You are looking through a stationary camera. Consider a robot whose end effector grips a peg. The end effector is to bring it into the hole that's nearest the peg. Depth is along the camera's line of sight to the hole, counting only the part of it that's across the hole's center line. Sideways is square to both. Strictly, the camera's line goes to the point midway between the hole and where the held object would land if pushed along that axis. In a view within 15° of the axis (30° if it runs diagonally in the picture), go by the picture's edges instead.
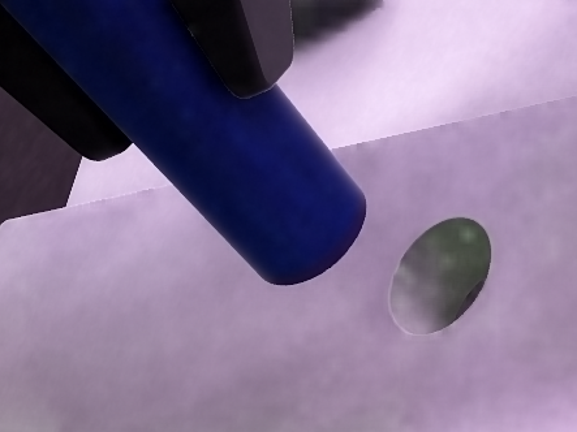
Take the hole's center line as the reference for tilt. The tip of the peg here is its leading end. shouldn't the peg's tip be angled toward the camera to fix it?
yes
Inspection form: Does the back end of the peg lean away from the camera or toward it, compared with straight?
The back end leans 2° toward the camera.
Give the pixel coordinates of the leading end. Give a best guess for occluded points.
(311, 233)
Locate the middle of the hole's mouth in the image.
(438, 275)
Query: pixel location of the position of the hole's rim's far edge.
(405, 252)
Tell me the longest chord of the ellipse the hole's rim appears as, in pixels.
129 px
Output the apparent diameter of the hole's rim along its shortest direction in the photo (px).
83 px
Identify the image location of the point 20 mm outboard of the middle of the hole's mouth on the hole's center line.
(336, 201)
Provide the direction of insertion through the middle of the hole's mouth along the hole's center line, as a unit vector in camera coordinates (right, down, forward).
[0.61, 0.34, 0.71]
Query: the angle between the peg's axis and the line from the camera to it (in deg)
54°
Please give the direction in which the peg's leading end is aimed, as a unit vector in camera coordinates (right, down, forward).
[0.47, 0.48, 0.74]
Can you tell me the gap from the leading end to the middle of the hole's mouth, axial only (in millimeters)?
21.4 mm
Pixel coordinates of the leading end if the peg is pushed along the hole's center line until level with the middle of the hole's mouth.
(422, 310)
